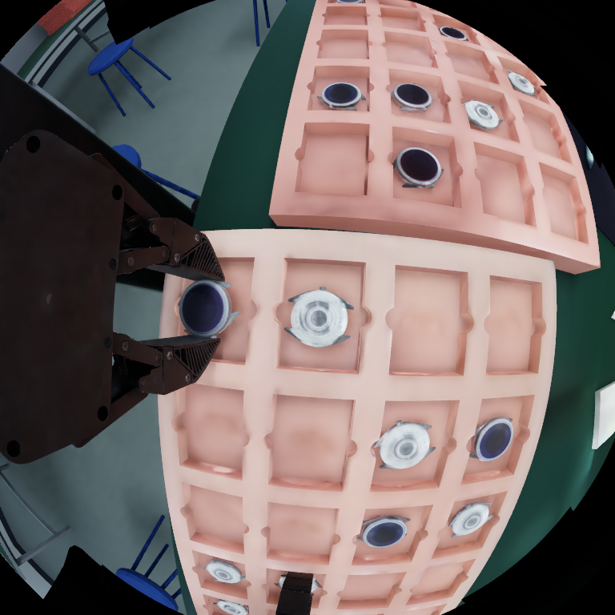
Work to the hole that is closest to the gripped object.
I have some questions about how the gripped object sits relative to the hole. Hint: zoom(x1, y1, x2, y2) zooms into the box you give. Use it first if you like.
zoom(120, 160, 340, 380)
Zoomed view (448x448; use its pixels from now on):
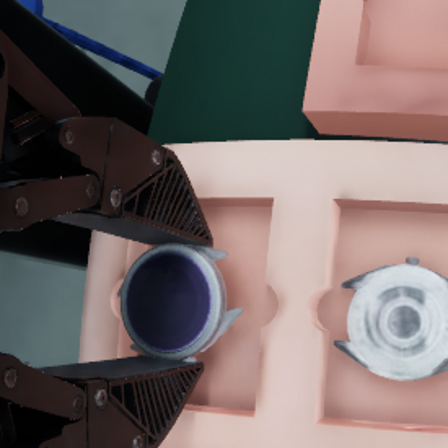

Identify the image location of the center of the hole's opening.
(188, 303)

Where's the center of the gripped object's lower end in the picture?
(179, 302)

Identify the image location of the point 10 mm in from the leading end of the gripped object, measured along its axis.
(167, 301)

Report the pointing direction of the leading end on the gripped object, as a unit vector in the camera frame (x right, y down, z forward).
[0.10, 0.04, 0.99]

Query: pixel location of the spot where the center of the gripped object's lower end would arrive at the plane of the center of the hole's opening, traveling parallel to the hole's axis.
(181, 302)

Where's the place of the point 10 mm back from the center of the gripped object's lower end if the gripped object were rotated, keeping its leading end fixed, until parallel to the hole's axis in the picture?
(167, 301)

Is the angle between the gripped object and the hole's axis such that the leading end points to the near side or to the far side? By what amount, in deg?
0°

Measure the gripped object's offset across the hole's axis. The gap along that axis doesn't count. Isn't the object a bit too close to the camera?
No

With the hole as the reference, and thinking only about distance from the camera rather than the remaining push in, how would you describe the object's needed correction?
Closer to the camera

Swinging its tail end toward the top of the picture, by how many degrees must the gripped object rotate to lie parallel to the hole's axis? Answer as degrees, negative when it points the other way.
1
